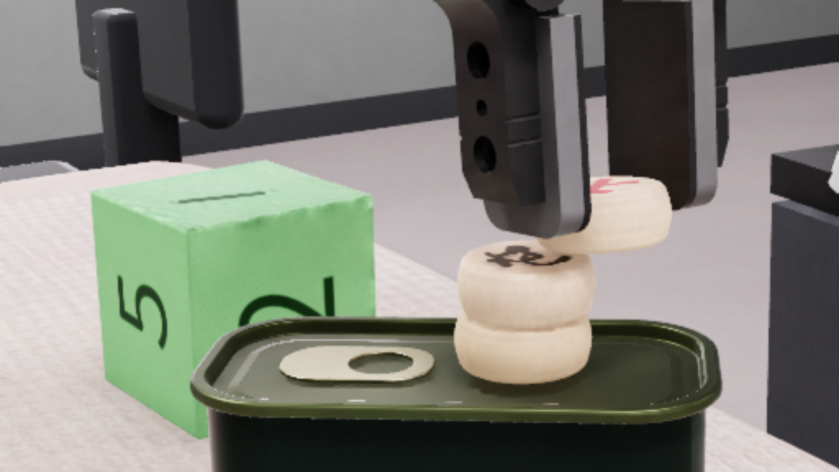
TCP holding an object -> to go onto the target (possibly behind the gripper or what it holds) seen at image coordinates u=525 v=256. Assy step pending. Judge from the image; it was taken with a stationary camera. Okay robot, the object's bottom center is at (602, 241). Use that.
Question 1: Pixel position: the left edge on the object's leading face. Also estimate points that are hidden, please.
(536, 245)

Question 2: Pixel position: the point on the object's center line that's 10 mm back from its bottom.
(599, 186)

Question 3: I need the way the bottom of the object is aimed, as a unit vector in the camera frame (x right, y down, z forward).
[0.07, 0.98, 0.19]

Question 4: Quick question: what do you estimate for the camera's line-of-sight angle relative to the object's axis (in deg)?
78°

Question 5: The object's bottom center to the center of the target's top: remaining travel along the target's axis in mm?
1.8 mm

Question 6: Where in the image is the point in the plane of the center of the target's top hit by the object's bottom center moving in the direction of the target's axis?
(602, 251)

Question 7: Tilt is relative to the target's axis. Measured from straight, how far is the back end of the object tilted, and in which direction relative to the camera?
4°, away from the camera

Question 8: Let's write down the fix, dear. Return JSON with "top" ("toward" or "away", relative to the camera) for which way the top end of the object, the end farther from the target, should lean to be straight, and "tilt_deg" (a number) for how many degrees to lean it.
{"top": "toward", "tilt_deg": 4}

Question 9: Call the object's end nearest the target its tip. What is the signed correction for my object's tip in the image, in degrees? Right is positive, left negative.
-3°

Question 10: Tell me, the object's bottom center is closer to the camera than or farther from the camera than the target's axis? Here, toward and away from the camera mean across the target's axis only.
farther

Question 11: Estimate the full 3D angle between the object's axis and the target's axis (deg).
5°
